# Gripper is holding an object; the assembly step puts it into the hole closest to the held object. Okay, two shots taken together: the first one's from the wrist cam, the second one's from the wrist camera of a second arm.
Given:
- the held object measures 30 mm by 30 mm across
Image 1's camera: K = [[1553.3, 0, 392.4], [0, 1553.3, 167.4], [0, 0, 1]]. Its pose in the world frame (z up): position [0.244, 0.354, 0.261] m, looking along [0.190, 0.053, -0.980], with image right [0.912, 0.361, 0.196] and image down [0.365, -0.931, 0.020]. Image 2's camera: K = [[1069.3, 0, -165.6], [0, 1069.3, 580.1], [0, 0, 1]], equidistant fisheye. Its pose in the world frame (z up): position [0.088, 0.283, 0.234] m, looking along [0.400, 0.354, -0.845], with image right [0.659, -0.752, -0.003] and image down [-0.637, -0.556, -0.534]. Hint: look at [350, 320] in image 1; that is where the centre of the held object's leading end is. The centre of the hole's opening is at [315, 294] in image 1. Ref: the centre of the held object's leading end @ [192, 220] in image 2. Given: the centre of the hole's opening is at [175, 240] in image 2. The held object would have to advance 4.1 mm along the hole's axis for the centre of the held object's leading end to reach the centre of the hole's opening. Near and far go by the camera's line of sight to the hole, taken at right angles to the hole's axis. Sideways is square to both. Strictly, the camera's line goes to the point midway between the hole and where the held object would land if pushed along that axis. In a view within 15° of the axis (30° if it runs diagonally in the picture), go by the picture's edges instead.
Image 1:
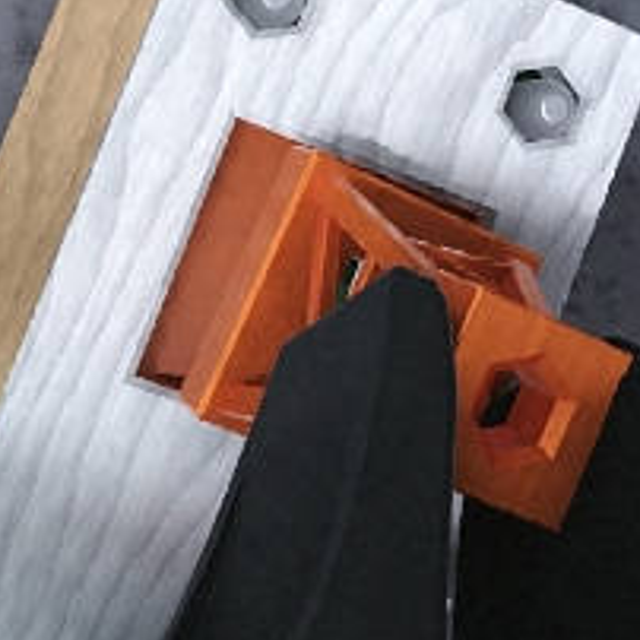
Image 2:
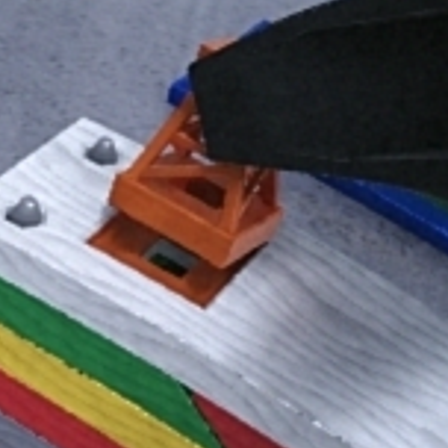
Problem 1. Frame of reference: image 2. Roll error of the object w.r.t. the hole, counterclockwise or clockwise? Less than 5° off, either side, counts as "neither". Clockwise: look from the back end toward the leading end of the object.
neither

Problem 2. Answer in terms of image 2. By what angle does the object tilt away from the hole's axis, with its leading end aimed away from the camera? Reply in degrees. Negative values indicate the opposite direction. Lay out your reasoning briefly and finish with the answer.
If it were straight, the object would be seen about 55° from end-on
It's seen about 66° from end-on
Its back end leans 66 - 55 = 11° away from the camera, so its leading end points toward the camera
Final answer: -11

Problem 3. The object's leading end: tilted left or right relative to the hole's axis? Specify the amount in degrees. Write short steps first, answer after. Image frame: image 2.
Leading end at [192, 220]
10 mm back along its center line: [206, 182]
If it were straight, that would be at [202, 185]
The difference has a component of 3.4 px right
At about 4.59 px/mm, that's 3.4 / 4.59 = 0.7 mm
Its back end leans asin(0.7 / 10) = 4° that way, so its leading end points left
Final answer: left, 4°

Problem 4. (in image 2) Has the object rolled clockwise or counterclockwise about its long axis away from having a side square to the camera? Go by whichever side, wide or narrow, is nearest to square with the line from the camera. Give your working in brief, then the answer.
Across its leading end, its midline runs from [136, 189] to [248, 254]
Square to the camera, that would run from [129, 195] to [254, 247]
So it's rolled about 19° clockwise
Final answer: clockwise

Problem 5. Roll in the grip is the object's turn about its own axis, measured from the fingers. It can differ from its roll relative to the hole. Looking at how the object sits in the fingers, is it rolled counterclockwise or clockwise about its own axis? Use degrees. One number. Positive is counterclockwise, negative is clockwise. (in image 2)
-2

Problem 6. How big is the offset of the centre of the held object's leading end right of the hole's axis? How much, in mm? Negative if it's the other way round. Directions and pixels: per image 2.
2.3

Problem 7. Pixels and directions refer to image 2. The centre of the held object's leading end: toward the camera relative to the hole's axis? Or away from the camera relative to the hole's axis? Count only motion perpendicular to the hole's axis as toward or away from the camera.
away

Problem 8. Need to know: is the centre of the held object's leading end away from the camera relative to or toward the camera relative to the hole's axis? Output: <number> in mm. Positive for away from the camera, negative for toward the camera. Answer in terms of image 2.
3.5
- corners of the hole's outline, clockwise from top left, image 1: [234, 110], [493, 213], [393, 474], [128, 379]
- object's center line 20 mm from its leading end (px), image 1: [423, 359]
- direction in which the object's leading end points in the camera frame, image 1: [-0.39, -0.10, 0.92]
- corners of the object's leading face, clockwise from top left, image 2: [104, 204], [166, 176], [273, 238], [220, 271]
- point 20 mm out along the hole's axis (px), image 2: [195, 169]
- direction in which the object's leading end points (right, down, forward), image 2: [-0.14, 0.66, 0.74]
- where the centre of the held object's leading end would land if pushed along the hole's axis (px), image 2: [188, 234]
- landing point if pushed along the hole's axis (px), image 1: [344, 316]

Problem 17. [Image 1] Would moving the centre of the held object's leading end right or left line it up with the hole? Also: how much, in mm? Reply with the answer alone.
left, 3.4 mm
